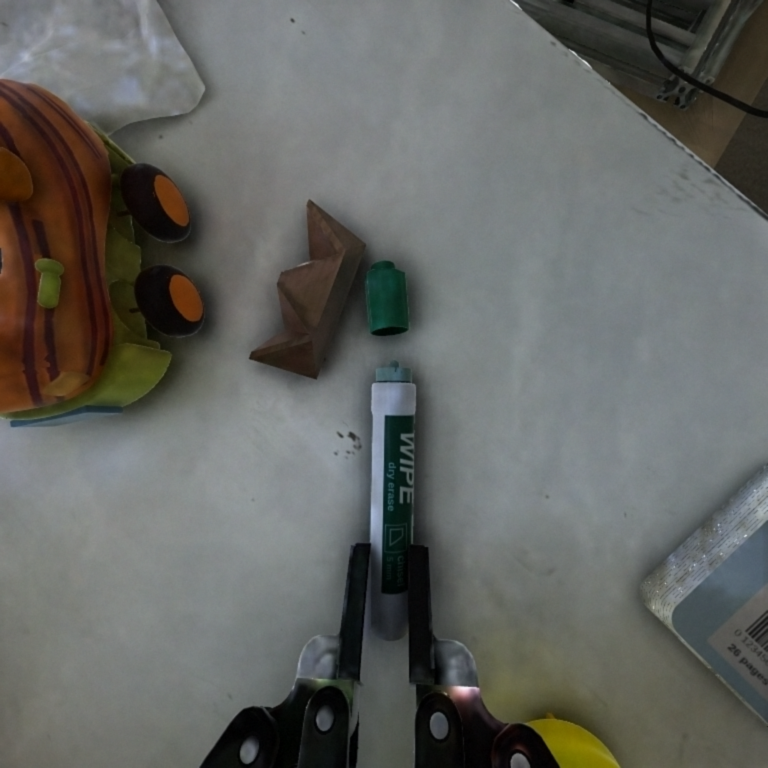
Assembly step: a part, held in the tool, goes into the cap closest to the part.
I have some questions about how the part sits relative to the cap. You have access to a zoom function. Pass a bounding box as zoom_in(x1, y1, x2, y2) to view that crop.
zoom_in(310, 270, 500, 460)
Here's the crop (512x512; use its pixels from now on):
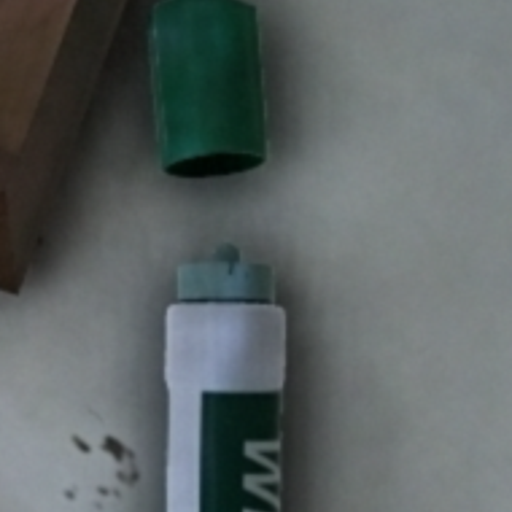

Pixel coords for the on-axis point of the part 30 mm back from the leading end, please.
(224, 447)

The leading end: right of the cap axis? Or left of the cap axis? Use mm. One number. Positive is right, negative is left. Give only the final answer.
0.8

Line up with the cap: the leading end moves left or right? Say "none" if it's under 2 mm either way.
none

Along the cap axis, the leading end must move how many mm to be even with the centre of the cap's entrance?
11.9 mm

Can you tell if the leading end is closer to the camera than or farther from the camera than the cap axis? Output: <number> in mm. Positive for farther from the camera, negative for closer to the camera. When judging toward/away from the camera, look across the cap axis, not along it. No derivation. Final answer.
-1.7

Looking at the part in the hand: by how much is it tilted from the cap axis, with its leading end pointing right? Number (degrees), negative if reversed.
7

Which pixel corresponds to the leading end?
(227, 242)

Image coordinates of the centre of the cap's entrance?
(214, 165)

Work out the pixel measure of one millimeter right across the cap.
6.7

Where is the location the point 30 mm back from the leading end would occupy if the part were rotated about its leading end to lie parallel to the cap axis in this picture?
(248, 446)

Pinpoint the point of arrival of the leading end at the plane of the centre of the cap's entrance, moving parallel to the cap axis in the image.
(219, 162)
